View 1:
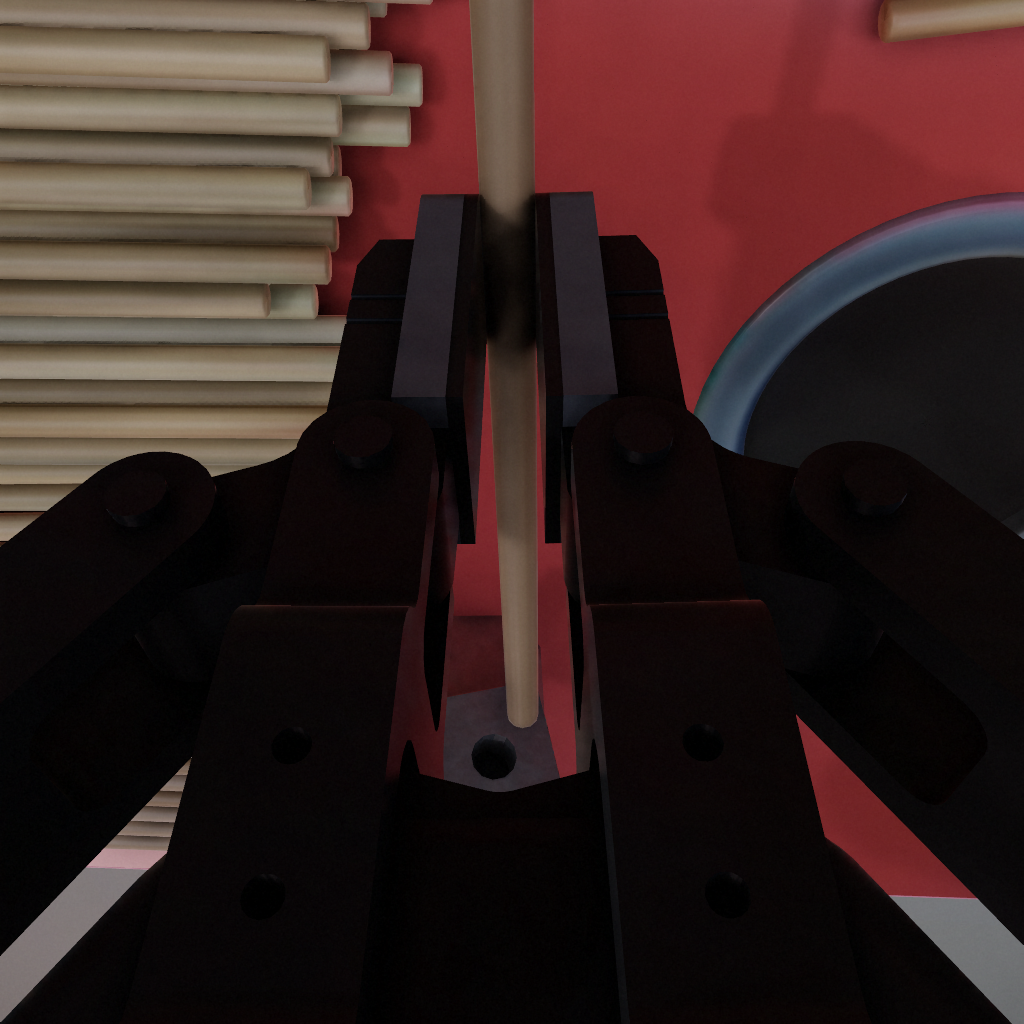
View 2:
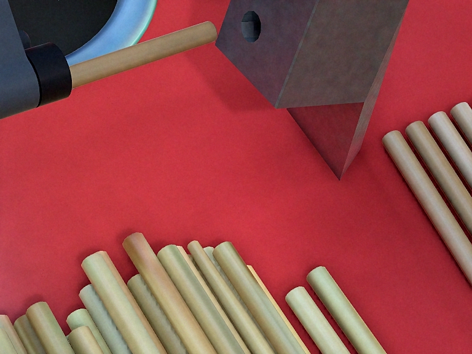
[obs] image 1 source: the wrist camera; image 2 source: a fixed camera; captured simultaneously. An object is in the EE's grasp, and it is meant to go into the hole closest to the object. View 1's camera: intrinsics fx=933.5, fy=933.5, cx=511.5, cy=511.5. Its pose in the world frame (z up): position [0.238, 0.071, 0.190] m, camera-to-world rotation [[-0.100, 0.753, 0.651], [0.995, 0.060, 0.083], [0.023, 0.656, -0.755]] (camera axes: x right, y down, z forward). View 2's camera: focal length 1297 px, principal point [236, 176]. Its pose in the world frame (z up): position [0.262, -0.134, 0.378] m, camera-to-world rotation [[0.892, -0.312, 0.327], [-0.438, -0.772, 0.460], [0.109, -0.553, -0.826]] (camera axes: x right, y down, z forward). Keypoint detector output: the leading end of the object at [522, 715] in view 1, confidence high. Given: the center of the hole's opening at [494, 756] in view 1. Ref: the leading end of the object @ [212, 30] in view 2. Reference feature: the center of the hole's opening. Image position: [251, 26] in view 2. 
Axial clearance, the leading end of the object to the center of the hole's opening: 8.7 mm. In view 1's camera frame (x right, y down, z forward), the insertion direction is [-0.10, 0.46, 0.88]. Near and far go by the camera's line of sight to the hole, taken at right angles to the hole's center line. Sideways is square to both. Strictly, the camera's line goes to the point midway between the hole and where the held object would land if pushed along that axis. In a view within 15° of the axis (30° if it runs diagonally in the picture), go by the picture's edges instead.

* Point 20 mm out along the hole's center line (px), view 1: [502, 733]
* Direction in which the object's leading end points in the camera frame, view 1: [0.02, 0.65, 0.76]
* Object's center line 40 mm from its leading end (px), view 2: [103, 66]
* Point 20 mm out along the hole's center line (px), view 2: [199, 28]
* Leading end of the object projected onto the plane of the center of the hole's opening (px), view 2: [233, 30]
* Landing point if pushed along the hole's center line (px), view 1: [518, 725]
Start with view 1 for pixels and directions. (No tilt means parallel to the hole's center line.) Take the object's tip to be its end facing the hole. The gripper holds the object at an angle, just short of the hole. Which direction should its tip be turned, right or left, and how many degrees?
Left, 11 degrees
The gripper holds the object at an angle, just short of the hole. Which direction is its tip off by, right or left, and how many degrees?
Right, 11 degrees
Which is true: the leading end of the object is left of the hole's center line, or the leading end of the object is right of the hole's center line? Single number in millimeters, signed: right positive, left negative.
3
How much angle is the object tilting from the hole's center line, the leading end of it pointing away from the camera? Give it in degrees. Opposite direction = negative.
-10
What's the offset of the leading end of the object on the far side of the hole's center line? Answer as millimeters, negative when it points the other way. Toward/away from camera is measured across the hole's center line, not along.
9
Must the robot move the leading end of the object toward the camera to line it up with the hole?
Yes
